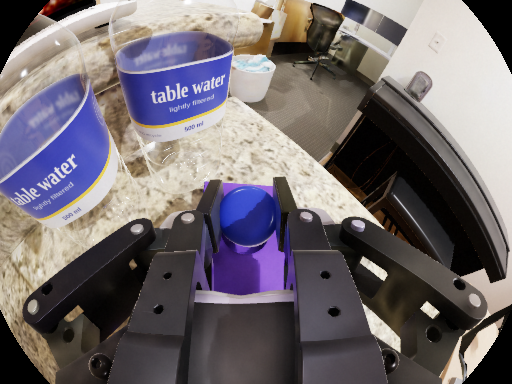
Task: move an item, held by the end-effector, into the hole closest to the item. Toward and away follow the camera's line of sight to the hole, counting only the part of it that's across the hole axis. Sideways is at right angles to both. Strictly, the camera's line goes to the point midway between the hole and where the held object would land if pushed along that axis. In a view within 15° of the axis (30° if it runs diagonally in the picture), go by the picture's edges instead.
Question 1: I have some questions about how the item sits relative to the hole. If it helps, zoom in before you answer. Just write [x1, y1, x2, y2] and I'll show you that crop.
[180, 170, 290, 280]
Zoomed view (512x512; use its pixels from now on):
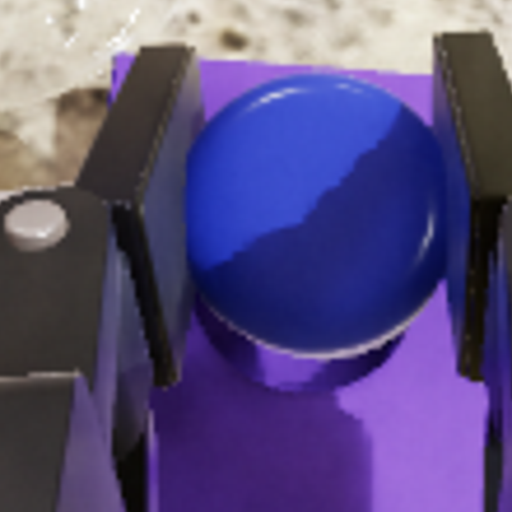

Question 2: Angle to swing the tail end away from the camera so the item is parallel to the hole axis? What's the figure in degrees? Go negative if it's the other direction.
16

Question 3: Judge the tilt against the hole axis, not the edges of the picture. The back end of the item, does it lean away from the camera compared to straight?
No

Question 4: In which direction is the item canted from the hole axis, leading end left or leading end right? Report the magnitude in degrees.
right, 6 deg

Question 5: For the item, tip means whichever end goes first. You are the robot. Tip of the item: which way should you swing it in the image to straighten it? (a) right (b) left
b

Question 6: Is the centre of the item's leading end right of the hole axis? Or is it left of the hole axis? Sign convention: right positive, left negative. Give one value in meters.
-0.0004
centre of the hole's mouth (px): [304, 280]
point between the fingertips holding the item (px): [317, 120]
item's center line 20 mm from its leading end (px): [312, 202]
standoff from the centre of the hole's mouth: 0.0191 m
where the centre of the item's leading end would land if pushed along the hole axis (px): [300, 281]
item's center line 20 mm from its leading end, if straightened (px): [352, 162]
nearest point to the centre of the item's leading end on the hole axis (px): [326, 231]
